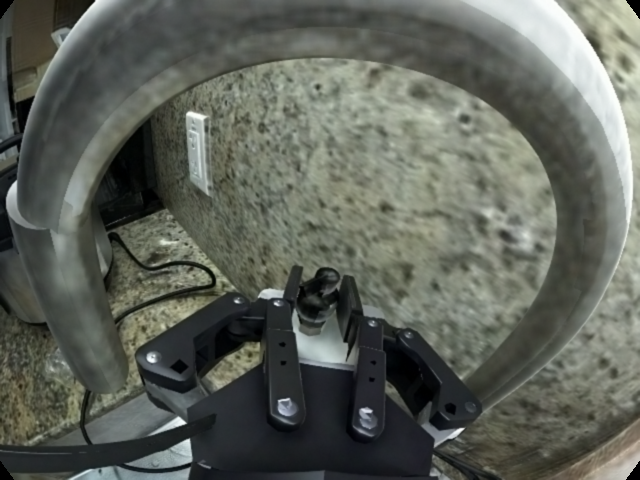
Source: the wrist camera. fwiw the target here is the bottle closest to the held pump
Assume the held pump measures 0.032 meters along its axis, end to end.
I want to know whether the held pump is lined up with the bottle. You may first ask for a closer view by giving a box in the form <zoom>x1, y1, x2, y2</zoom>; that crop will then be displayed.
<zoom>260, 250, 360, 350</zoom>
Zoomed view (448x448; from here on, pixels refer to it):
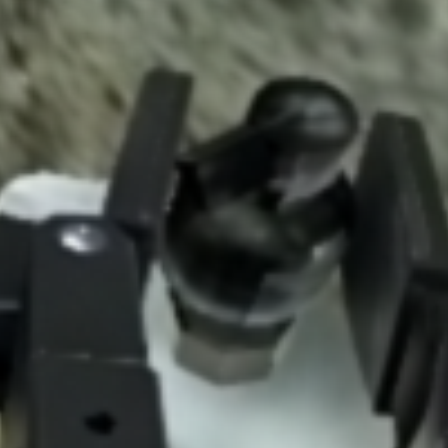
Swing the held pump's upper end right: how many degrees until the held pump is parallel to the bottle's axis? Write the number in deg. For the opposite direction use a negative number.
-7
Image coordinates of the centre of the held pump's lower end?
(245, 257)
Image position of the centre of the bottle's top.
(233, 299)
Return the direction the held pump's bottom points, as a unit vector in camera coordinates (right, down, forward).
[-0.26, 0.76, 0.59]
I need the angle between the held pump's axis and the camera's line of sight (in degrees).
40°
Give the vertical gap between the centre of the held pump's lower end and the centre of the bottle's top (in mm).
10.6 mm
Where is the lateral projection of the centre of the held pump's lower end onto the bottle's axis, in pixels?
(242, 255)
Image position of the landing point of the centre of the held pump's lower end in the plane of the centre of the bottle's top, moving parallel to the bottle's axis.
(236, 301)
